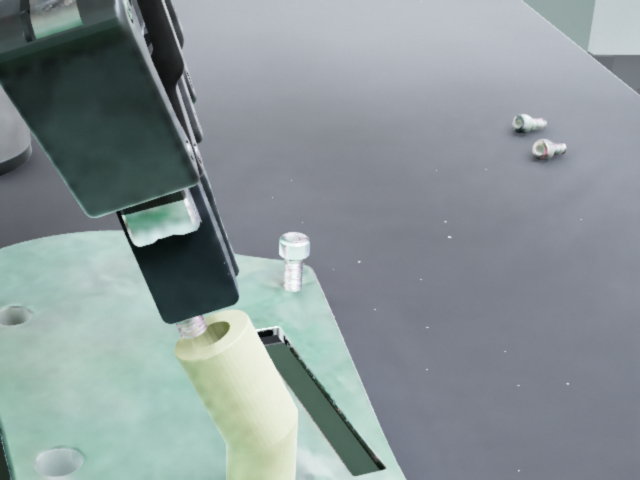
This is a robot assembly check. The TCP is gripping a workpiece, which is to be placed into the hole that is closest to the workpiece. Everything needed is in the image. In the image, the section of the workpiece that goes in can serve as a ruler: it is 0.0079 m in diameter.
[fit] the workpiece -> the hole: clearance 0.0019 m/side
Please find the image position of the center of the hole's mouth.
[210, 334]
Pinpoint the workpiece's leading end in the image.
[194, 330]
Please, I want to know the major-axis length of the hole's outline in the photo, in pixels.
42
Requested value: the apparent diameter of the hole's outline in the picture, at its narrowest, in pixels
19
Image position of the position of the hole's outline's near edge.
[215, 342]
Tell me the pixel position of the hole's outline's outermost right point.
[229, 323]
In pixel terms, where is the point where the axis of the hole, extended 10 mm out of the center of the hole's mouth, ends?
[195, 305]
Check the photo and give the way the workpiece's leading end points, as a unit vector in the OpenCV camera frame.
[0.31, 0.86, 0.41]
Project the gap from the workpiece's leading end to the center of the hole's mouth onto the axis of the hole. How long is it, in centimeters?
0.3 cm
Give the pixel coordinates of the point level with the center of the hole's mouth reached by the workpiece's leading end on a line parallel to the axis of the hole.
[199, 340]
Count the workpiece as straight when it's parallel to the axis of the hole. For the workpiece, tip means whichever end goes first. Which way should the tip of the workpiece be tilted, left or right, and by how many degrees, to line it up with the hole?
Right, 5.1 degrees
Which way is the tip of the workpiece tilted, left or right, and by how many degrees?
Left, 5.1 degrees
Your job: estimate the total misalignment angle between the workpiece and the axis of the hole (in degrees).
5.2
